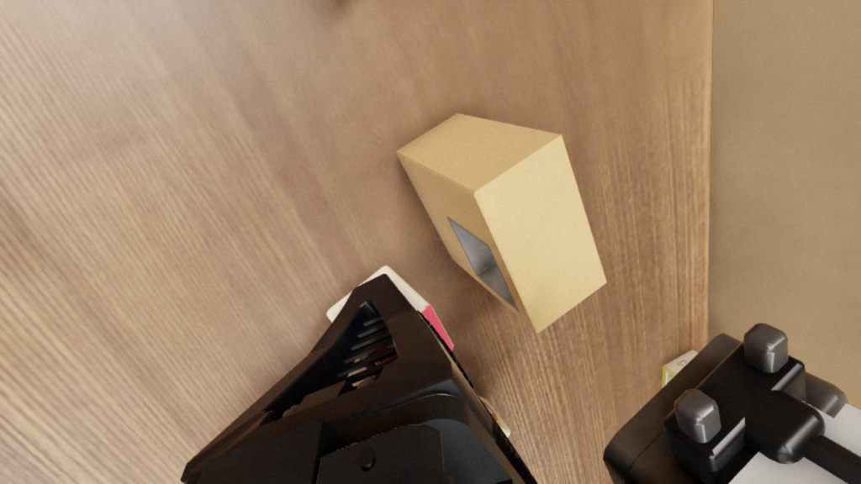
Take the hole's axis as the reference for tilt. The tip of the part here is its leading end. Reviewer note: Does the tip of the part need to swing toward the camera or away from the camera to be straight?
The tip needs to swing 5° toward the camera.
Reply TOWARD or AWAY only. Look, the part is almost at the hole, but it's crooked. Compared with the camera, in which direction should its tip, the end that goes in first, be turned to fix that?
TOWARD
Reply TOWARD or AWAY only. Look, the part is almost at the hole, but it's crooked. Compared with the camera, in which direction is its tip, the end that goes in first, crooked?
AWAY
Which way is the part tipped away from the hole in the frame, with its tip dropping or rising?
rising
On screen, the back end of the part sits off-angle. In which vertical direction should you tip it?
Up
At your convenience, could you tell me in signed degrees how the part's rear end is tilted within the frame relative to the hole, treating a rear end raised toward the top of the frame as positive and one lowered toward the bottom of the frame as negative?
-5°
